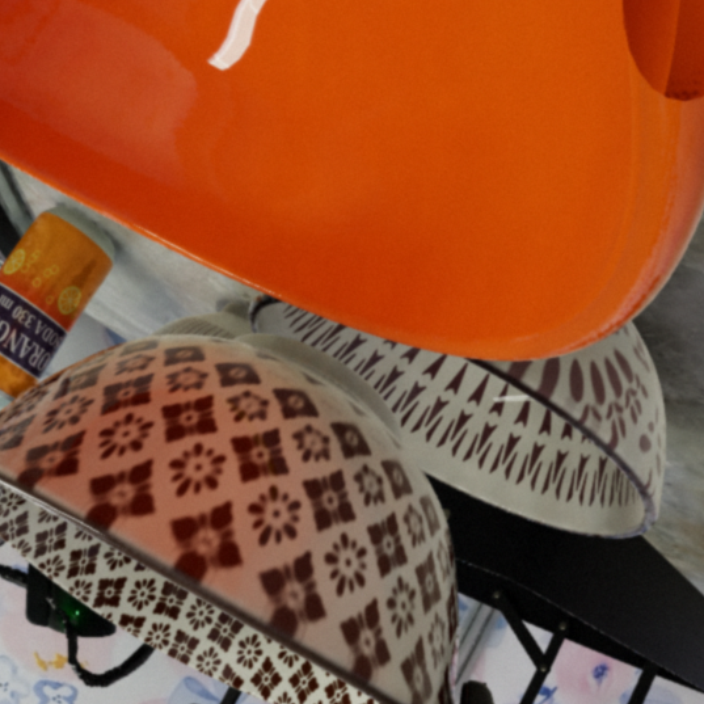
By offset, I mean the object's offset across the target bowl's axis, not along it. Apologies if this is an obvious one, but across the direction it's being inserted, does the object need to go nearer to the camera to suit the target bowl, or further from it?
further

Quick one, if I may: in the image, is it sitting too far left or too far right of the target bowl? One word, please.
left

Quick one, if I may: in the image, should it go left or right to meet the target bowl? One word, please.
right

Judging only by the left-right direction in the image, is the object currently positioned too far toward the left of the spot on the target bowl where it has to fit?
Yes

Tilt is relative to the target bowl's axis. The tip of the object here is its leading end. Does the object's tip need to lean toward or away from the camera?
It needs to lean toward the camera.

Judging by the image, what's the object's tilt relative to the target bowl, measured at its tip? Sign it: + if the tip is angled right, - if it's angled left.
-2°

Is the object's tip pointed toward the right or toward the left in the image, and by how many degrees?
Toward the left, 2°

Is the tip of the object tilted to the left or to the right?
The tip is tilted to the left.
